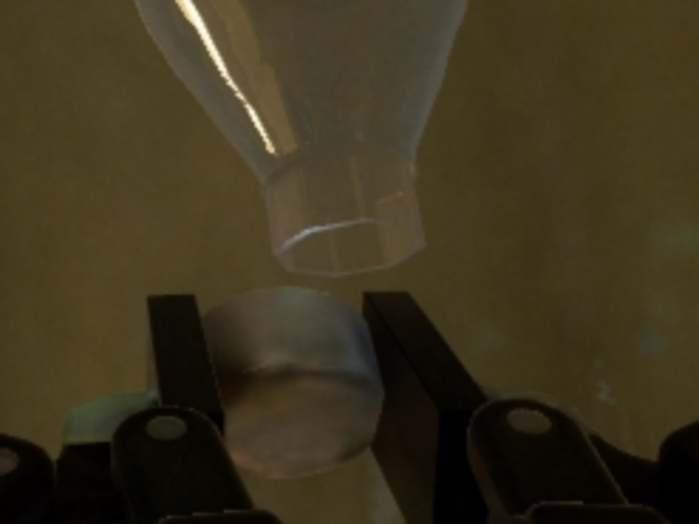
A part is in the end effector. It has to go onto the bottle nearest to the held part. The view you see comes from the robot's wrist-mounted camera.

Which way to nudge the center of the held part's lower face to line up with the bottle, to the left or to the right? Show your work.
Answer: Leading end at [276, 345], bottle at [349, 249]
Gap along the axis ≈ 12.1 mm
Pushed straight on, it lands at [266, 268]
Its miss has a component of 84.3 px to the left
Scale that way ≈ 6.64 px/mm
Offset = 84.3 / 6.64 = 12.7 mm
Final answer: Right

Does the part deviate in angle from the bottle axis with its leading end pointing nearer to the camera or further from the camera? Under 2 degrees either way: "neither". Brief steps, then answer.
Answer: If it were straight, the part would be seen about 74° from end-on
It's seen about 53° from end-on
Its rear end leans 74 - 53 = 21° nearer to the camera, so its leading end points further from the camera
Final answer: Further

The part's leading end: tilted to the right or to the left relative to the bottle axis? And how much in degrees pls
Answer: Left, 3 degrees

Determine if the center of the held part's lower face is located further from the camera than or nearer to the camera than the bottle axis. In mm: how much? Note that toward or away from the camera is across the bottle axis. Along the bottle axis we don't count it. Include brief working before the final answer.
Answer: Leading end at [276, 345], bottle at [349, 249]
Gap along the axis ≈ 12.1 mm
Pushed straight on, it lands at [266, 268]
Its miss has a component of 9.7 px further from the camera
Scale that way ≈ 2.32 px/mm
Offset = 9.7 / 2.32 = 4.2 mm
Final answer: Further, 4.2 mm
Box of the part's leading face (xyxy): [182, 282, 370, 401]
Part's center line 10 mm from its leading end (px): [285, 401]
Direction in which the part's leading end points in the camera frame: [-0.02, -0.64, 0.77]
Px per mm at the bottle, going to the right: 6.8
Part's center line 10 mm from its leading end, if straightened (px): [284, 412]
